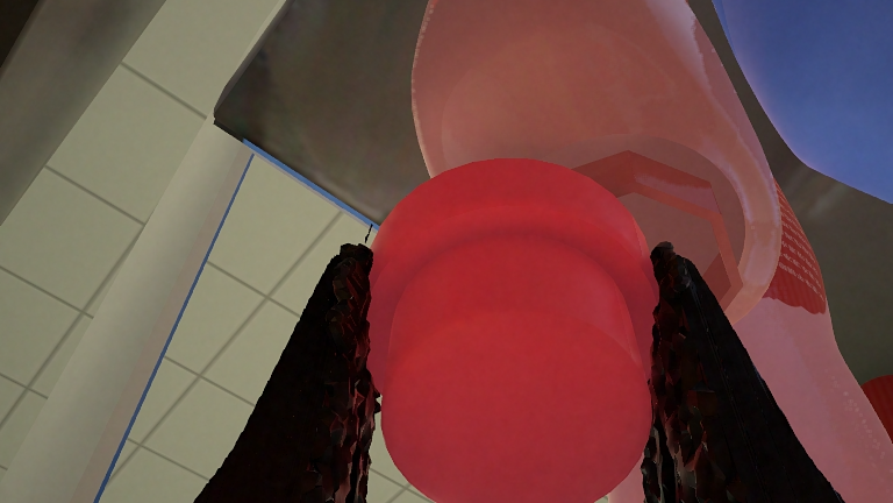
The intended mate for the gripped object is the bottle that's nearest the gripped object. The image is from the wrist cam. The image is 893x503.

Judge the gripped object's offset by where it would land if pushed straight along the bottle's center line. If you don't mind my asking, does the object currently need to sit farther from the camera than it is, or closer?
farther
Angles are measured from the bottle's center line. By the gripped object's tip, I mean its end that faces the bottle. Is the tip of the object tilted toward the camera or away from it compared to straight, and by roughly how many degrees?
Away from the camera, 7°
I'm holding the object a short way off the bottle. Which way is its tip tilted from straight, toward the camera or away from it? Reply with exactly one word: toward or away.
away
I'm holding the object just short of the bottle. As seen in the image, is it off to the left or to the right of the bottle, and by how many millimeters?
To the left, 14.5 mm
